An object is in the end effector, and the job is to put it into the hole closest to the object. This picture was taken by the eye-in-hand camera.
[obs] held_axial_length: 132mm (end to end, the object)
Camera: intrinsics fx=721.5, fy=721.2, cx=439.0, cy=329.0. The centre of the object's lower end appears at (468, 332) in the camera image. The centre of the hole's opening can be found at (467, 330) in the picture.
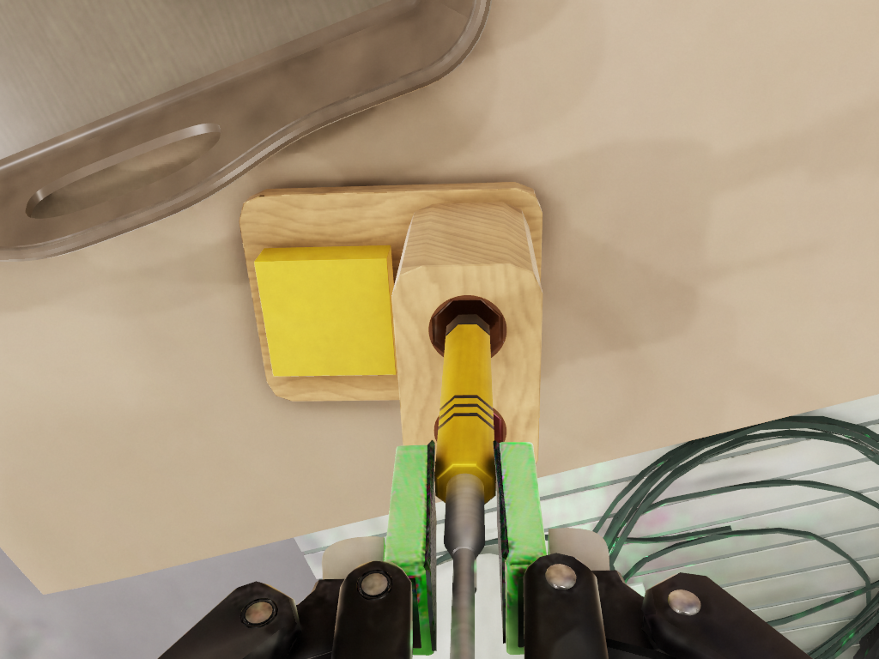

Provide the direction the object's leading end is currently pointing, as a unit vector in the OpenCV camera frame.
[0.04, -0.44, 0.90]

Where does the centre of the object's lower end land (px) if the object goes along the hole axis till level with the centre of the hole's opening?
(468, 326)

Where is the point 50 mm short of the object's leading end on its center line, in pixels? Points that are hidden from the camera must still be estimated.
(466, 423)

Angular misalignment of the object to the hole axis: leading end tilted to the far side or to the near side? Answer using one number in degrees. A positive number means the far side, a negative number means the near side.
1

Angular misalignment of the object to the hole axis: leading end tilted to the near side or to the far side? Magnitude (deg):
far side, 1°

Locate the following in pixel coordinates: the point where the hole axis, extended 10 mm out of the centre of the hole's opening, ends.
(467, 346)

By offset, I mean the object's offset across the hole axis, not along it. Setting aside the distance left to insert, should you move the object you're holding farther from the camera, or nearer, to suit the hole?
Farther

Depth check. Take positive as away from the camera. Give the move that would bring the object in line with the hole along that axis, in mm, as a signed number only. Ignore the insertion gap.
+1.5

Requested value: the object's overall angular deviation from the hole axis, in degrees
1°
